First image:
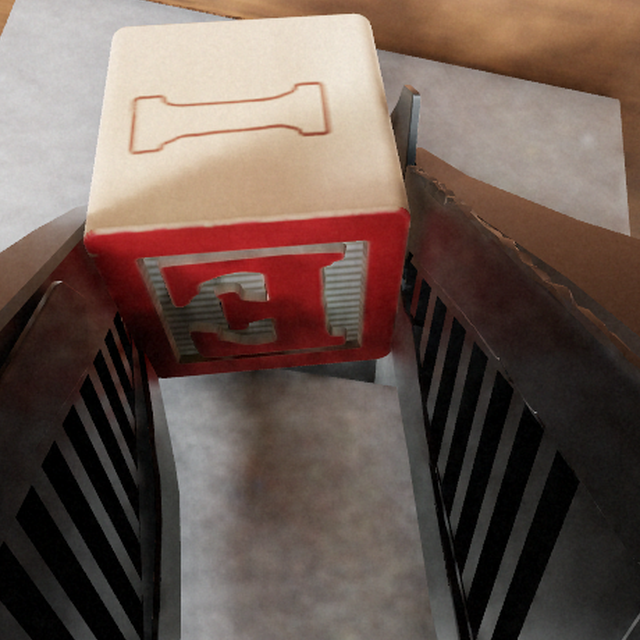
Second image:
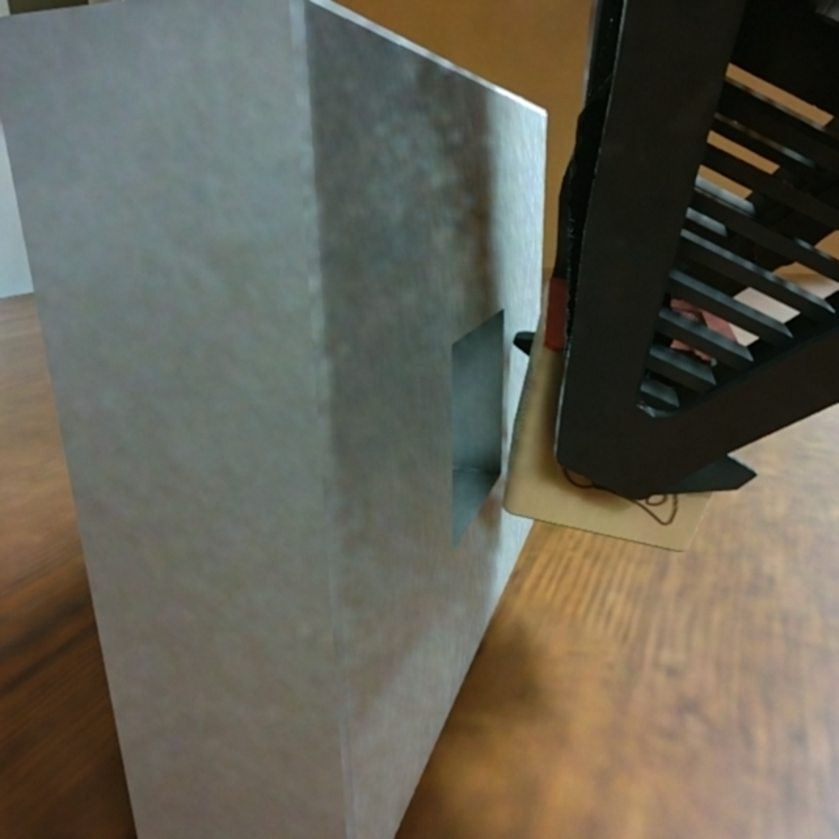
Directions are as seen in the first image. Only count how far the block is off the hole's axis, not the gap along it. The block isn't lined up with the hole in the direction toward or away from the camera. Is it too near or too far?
Too near
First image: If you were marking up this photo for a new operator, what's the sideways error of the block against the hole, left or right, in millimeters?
Left, 4.5 mm
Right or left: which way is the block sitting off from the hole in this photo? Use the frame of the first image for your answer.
left
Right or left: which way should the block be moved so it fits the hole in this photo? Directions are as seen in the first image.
right
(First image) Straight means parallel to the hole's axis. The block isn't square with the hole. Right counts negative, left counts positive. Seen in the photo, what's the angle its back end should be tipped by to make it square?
-12°
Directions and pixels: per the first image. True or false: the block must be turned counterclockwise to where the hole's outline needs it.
False
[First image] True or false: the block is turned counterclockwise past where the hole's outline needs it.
True
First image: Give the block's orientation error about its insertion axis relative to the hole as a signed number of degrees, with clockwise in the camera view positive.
-11°
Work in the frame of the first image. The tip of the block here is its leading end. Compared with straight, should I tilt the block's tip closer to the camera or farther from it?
Farther from the camera.
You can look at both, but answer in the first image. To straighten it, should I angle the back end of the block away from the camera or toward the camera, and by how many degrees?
Toward the camera, 10 degrees
